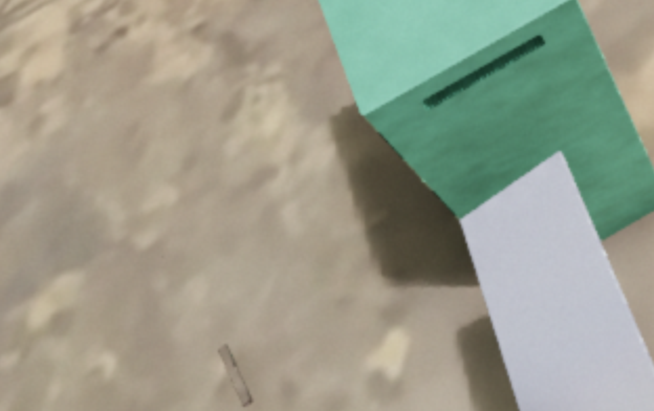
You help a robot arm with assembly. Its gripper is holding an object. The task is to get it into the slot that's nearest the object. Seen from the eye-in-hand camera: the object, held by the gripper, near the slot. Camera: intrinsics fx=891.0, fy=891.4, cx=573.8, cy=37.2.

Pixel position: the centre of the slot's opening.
(483, 72)
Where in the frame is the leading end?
(510, 187)
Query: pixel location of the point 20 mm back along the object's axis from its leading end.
(551, 298)
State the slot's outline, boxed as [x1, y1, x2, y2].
[418, 33, 545, 111]
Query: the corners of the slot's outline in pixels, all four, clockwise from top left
(418, 102), (540, 33), (545, 44), (426, 111)
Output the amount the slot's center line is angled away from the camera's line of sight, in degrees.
51
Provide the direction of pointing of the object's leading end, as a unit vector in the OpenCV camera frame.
[-0.34, -0.68, 0.65]
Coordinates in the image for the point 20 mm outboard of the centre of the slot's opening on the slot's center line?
(532, 169)
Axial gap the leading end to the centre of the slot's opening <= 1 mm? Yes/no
no
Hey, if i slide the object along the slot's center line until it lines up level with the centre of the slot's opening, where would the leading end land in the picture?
(478, 119)
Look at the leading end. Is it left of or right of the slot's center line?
left
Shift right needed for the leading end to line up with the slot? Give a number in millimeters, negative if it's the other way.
4.0
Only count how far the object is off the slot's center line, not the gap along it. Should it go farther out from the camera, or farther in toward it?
Farther in toward the camera, 10.4 mm.
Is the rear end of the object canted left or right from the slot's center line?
left
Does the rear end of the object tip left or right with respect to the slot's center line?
left
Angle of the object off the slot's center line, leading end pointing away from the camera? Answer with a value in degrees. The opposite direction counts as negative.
2
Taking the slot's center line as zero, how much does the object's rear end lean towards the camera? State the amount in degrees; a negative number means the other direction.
2
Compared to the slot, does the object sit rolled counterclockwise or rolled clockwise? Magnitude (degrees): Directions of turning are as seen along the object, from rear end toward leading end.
14 deg counterclockwise
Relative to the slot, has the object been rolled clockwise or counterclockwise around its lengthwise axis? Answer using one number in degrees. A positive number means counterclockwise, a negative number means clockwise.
14
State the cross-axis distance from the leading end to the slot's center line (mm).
11.2
